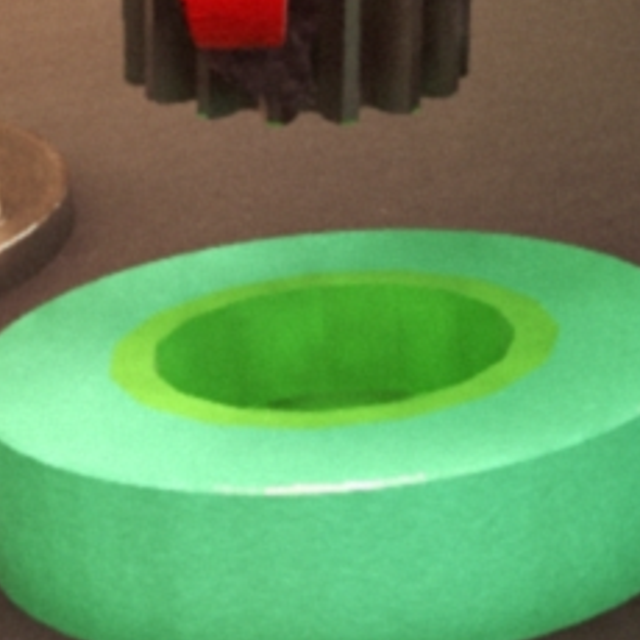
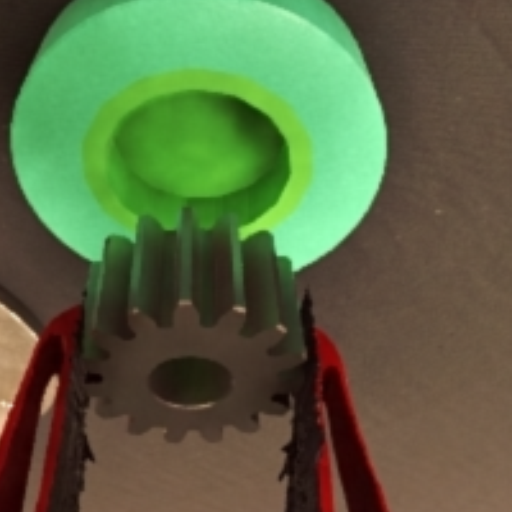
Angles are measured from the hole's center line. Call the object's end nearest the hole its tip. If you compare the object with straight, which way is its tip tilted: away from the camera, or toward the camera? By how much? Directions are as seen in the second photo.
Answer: Away from the camera, 5.5 degrees
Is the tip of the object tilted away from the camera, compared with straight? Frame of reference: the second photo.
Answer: Yes
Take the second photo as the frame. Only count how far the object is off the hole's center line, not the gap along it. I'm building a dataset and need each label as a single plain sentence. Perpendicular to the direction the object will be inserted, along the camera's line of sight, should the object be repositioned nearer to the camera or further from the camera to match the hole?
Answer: It should be repositioned nearer to the camera.
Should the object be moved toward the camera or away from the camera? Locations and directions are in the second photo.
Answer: toward the camera
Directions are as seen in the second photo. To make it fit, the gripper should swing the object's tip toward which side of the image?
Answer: Right
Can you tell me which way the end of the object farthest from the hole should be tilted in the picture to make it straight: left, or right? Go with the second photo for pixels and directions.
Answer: Left
